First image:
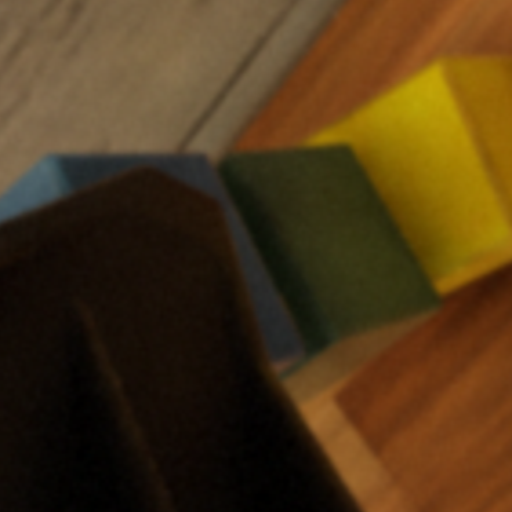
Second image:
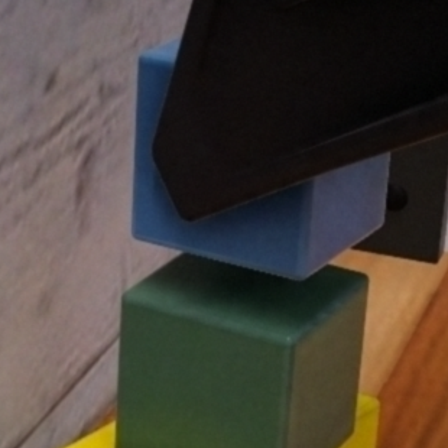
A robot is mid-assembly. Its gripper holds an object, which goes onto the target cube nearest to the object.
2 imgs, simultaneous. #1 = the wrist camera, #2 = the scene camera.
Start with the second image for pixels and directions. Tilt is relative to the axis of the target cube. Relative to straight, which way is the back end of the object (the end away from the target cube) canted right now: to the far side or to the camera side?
Far side
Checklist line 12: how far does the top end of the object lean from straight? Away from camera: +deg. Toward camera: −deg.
2°
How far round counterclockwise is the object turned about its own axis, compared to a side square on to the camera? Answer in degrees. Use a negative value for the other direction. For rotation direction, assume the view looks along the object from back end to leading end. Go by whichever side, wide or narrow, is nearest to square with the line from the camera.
-26
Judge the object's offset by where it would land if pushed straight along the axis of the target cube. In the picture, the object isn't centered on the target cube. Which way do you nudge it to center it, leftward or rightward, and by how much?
Leftward, 1.1 mm
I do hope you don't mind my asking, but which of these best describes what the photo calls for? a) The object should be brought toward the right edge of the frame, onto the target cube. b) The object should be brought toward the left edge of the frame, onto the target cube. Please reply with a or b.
b
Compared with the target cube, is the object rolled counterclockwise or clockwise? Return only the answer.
clockwise
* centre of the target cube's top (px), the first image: (210, 299)
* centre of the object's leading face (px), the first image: (183, 304)
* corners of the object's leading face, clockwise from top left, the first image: (71, 261), (209, 148), (312, 352), (157, 452)
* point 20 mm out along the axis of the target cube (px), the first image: (108, 319)
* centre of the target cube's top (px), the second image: (247, 281)
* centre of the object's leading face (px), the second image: (258, 233)
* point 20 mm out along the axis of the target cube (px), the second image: (256, 159)
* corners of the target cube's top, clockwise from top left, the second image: (117, 291), (207, 229), (373, 272), (293, 340)
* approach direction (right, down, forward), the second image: [-0.04, 0.92, 0.39]
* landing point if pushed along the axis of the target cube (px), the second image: (255, 279)
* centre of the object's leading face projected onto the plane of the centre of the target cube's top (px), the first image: (219, 297)
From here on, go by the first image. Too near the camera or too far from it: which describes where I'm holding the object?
Too near the camera.
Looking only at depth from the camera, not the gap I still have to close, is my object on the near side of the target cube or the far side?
It's on the near side.
